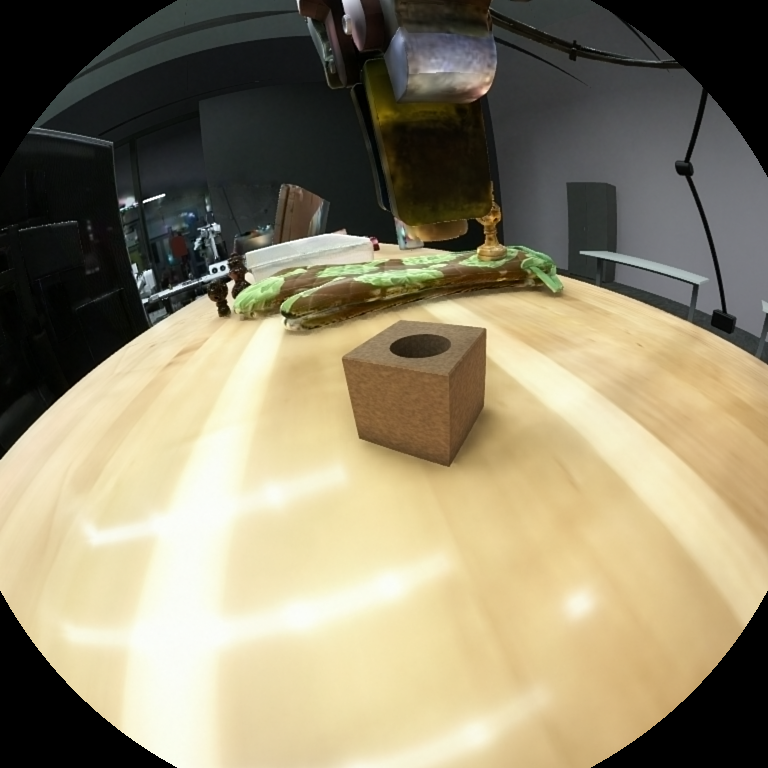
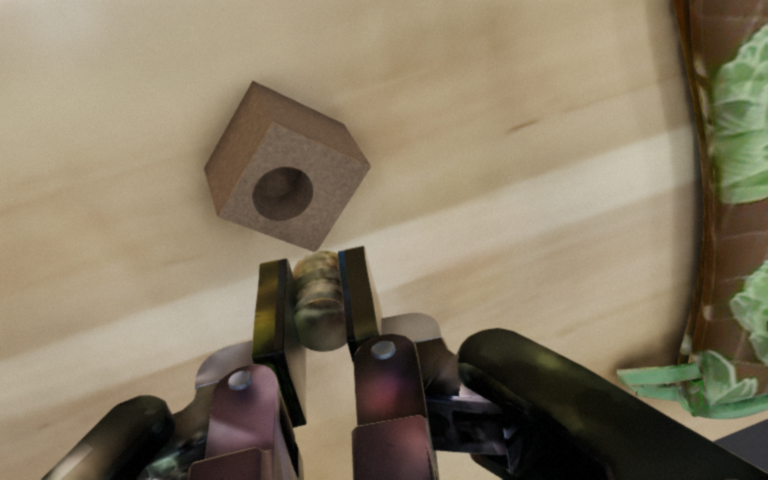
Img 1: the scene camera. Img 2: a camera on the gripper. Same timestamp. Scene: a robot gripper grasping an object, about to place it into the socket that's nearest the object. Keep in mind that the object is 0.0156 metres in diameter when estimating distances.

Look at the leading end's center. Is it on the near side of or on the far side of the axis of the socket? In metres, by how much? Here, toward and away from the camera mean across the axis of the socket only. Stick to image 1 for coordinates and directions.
0.0044 m to the far side
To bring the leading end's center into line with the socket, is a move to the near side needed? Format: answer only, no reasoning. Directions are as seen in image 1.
yes
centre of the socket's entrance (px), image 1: [420, 345]
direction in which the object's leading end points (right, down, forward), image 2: [-0.10, -0.49, 0.87]
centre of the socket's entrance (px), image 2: [283, 194]
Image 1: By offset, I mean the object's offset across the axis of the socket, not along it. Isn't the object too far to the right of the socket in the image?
Yes
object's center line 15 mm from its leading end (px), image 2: [324, 308]
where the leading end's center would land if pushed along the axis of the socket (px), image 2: [297, 216]
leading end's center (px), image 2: [322, 274]
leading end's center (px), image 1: [438, 235]
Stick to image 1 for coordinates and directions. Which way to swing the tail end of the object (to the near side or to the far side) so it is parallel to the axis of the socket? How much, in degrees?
13° to the far side
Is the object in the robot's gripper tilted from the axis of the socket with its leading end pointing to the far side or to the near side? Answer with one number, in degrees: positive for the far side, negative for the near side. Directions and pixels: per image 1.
13
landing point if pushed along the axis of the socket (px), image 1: [445, 337]
